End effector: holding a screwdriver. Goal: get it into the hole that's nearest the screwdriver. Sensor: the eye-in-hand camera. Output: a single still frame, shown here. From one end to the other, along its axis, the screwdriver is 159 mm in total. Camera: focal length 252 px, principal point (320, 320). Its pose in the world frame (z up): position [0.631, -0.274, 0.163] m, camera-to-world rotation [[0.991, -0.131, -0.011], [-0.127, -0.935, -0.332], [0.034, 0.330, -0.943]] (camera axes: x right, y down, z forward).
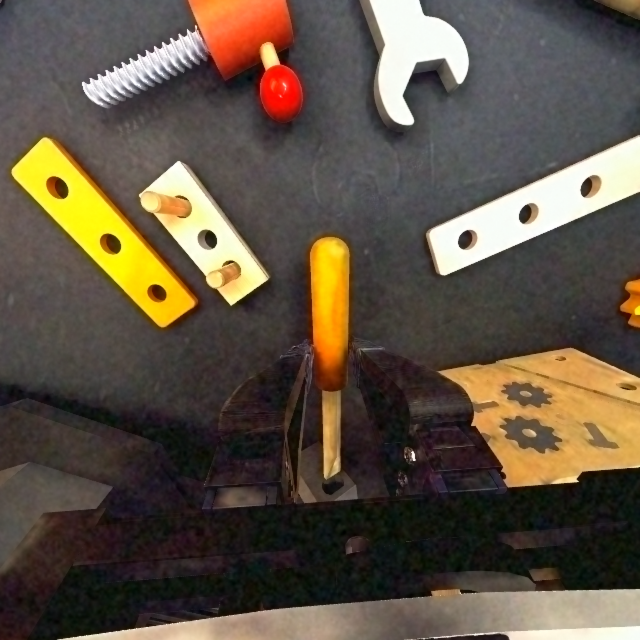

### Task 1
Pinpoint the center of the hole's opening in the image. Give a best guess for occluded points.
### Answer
(332, 484)
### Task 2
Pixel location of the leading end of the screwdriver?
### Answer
(332, 474)
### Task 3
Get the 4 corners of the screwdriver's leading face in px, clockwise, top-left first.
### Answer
(323, 476), (337, 467), (340, 471), (326, 480)
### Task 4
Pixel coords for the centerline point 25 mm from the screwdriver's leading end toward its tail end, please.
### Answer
(331, 447)
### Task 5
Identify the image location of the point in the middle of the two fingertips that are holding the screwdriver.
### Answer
(329, 341)
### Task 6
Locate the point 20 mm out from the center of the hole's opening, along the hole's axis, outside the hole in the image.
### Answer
(329, 462)
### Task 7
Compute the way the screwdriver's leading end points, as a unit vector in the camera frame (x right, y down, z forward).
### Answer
[0.02, 0.94, 0.35]
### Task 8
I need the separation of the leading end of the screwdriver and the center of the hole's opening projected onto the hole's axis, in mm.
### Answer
0.8
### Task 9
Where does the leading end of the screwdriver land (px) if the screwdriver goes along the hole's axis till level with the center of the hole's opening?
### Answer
(332, 474)
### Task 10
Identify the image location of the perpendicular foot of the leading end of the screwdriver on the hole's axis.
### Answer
(332, 483)
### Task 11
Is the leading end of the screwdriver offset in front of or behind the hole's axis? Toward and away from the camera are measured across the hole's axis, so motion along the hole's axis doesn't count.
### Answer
Behind
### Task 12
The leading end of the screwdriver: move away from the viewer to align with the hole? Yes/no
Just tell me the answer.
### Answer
No
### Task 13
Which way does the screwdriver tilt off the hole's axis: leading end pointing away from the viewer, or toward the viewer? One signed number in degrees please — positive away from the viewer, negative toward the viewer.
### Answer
1
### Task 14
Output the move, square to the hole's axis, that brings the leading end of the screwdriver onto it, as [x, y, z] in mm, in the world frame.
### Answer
[-0.2, 0.0, 6.8]
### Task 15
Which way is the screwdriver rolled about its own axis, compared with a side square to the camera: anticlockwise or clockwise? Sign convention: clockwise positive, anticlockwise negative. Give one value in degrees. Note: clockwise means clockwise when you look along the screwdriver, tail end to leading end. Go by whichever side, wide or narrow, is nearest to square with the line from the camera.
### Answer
-35
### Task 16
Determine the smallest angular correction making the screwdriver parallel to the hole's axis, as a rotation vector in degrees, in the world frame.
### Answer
[-1, 0, 6]
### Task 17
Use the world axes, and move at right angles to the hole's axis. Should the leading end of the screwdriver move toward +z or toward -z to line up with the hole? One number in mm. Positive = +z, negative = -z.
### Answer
6.8
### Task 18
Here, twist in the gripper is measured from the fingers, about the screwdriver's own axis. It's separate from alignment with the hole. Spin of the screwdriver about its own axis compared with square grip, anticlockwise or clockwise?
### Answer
Anticlockwise
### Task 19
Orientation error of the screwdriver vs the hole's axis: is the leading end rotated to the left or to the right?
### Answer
Left
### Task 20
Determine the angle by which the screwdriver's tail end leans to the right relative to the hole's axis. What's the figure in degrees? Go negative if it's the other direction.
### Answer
6
